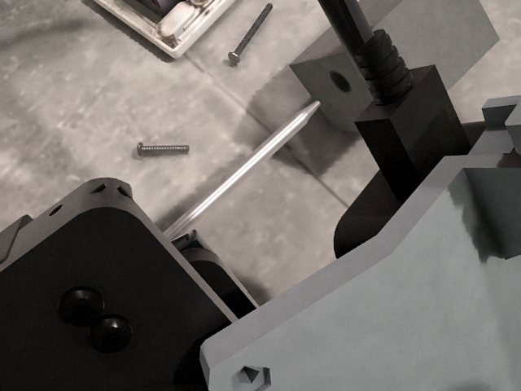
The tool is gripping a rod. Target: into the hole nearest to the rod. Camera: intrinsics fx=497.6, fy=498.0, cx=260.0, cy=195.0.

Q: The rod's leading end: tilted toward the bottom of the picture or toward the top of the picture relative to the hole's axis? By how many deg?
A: Down, 1 degree

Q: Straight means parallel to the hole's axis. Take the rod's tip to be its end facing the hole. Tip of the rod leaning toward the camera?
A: No

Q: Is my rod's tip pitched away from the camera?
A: Yes.

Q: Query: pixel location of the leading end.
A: (318, 102)

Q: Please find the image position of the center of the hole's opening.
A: (340, 82)

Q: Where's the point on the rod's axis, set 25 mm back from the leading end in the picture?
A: (273, 143)

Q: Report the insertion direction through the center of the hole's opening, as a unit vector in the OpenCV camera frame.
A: [0.71, -0.68, 0.15]

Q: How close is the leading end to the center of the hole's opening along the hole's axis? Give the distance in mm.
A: 12.4 mm

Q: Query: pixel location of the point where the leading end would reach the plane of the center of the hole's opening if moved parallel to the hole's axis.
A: (340, 81)
